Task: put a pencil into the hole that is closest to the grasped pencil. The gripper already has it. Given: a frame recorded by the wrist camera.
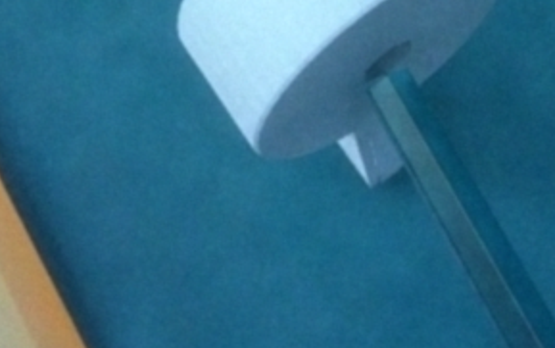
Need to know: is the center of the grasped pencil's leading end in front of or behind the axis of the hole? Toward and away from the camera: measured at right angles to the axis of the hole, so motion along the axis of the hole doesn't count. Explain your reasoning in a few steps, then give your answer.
Leading end at (387, 83), hole at (388, 61)
Gap along the axis ≈ 5.2 mm
Pushed straight in, it lands at (368, 58)
Its miss has a component of 14.4 px toward the viewer
Scale that way ≈ 1.81 px/mm
Offset = 14.4 / 1.81 = 8.0 mm
So: in front
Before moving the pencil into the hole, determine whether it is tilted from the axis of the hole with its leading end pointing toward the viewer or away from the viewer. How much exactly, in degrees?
away, 3°
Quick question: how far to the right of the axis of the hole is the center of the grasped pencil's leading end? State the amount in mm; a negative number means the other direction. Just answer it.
-2.3
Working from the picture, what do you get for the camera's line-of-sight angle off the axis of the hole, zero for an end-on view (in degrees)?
73°
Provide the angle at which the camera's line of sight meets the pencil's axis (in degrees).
71°
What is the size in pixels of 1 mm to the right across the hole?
5.9
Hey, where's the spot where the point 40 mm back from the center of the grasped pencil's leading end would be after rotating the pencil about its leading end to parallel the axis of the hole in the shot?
(550, 295)
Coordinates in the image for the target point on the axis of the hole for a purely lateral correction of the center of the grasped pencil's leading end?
(406, 84)
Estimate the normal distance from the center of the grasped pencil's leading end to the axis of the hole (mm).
8.3 mm
